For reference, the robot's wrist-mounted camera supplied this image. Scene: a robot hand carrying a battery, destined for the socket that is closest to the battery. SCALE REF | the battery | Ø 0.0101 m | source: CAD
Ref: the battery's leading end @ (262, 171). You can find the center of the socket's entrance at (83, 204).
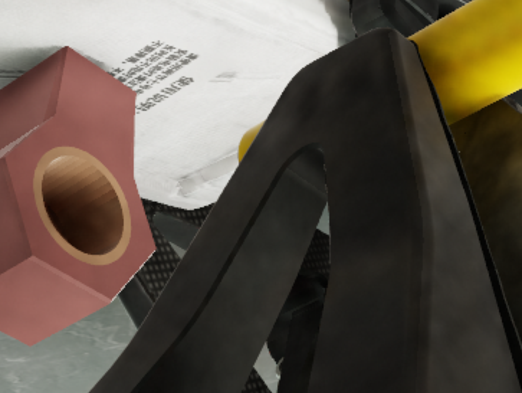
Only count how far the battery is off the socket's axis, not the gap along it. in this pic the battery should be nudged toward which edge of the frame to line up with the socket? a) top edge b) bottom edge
a
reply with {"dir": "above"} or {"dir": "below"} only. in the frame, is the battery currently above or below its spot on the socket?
{"dir": "below"}
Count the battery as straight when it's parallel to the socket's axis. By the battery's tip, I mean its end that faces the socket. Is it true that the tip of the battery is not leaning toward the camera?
Yes
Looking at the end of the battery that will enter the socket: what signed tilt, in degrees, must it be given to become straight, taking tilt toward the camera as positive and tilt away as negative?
7°
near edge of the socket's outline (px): (51, 222)
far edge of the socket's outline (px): (113, 188)
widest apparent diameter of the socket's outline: 107 px
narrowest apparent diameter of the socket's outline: 70 px
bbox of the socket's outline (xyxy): [41, 155, 123, 255]
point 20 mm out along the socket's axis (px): (199, 136)
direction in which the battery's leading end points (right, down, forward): [-0.71, 0.42, 0.56]
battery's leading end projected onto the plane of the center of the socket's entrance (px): (111, 256)
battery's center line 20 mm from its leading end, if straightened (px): (398, 95)
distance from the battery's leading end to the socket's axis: 7.2 mm
